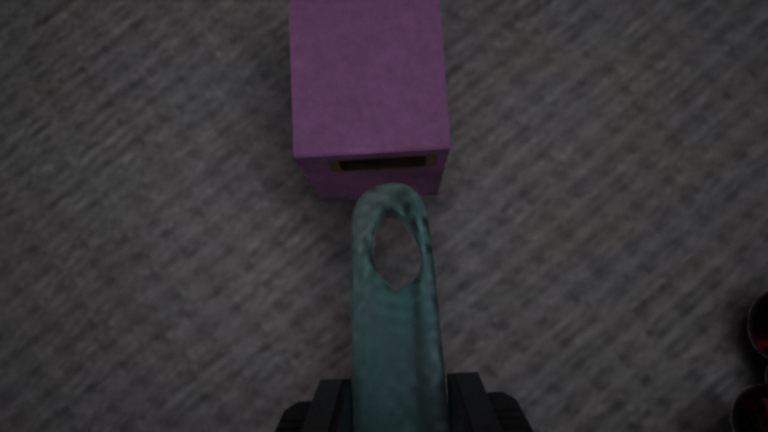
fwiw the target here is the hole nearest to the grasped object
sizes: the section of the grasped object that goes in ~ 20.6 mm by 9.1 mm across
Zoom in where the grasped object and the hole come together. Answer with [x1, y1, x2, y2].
[170, 2, 600, 432]
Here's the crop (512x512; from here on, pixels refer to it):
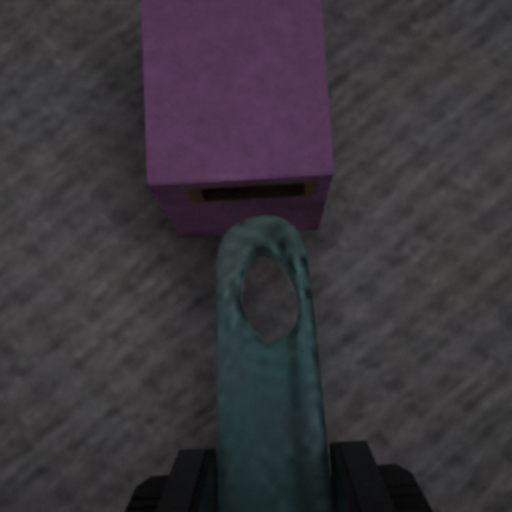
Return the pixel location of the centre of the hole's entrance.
(253, 192)
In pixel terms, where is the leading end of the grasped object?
(261, 220)
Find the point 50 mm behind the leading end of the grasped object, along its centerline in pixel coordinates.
(275, 465)
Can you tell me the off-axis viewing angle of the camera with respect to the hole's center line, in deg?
76 degrees
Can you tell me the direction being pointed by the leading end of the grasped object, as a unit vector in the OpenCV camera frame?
[-0.05, -0.96, 0.26]
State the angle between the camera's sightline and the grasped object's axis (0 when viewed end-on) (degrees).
72 degrees
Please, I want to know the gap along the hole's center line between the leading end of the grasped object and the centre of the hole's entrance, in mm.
5 mm
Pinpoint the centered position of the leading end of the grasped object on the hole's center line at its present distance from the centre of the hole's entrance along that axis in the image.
(255, 217)
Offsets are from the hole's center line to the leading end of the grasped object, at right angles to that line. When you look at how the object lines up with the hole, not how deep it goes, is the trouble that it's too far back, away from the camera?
Yes
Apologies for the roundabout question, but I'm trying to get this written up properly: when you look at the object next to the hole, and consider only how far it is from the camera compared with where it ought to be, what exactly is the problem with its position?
It's too far from the camera
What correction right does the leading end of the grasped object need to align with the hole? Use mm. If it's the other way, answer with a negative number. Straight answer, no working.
-1
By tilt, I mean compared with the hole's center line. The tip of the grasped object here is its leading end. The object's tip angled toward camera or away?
away
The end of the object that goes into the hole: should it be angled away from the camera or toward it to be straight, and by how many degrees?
Toward the camera, 5°
